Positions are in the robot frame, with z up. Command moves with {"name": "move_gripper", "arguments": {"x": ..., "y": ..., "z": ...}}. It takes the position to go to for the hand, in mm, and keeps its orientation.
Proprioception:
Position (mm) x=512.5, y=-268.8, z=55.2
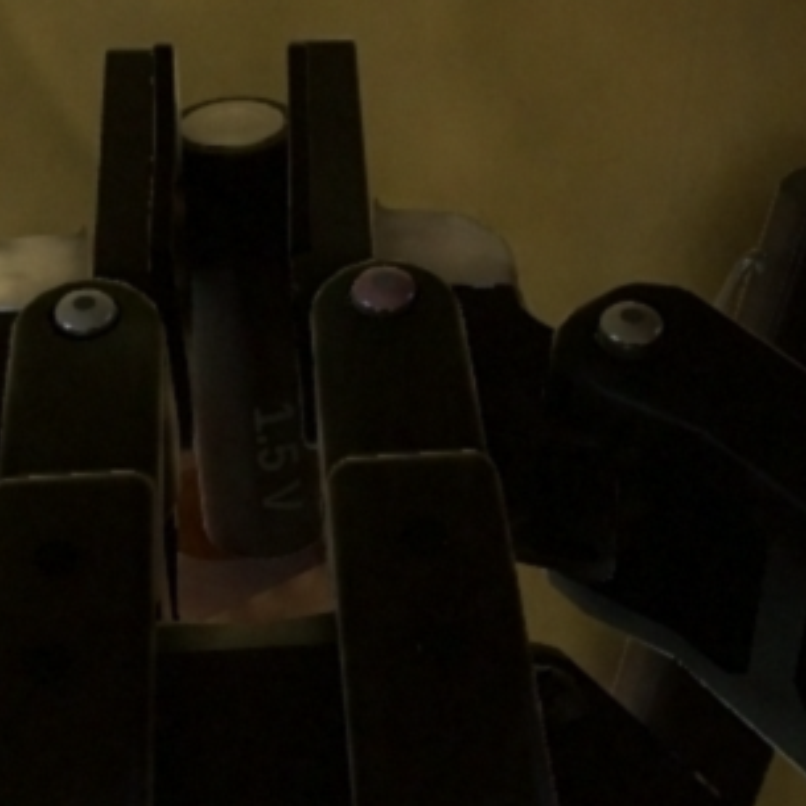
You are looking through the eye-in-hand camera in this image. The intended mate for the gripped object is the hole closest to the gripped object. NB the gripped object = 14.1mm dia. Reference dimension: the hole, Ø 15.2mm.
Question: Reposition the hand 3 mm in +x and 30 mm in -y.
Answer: {"name": "move_gripper", "arguments": {"x": 515.5, "y": -298.8, "z": 55.2}}
